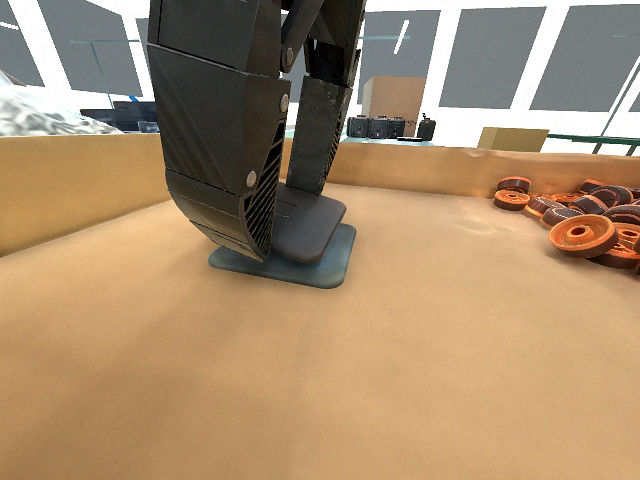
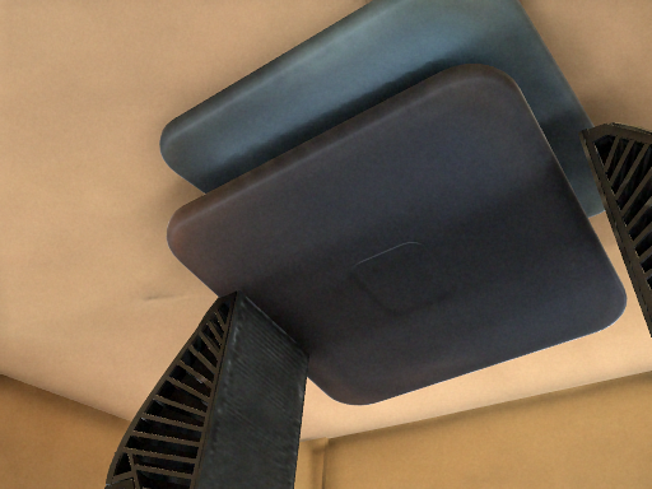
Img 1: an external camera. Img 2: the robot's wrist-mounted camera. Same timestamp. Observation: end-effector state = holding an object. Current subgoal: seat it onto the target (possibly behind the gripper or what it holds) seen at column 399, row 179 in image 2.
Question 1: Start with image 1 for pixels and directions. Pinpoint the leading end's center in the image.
(279, 211)

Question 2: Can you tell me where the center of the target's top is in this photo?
(292, 238)

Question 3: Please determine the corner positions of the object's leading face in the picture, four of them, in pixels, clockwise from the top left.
(182, 218), (257, 177), (348, 206), (316, 268)

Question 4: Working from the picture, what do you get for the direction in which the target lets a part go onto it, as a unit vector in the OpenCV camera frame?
[-0.04, 0.89, 0.46]

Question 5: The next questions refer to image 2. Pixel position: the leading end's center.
(402, 269)

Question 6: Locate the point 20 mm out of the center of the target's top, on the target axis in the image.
(404, 261)

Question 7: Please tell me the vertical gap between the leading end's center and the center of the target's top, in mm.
14 mm

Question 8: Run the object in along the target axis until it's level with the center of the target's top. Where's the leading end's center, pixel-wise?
(398, 214)

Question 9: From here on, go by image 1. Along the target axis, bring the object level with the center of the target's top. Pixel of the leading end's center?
(280, 232)

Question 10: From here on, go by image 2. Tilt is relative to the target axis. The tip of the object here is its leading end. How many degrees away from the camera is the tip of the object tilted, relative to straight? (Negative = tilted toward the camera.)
12°

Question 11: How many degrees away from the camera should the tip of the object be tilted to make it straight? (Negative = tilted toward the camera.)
-12°

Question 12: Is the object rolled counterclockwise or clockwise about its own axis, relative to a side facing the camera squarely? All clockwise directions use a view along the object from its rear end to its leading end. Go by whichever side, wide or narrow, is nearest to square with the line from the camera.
Counterclockwise

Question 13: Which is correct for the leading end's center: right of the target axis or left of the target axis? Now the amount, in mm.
Left, 1 mm

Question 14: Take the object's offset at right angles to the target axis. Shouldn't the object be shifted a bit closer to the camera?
Yes

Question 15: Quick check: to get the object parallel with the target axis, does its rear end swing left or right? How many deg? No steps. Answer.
0°

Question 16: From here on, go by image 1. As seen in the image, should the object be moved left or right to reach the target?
Right
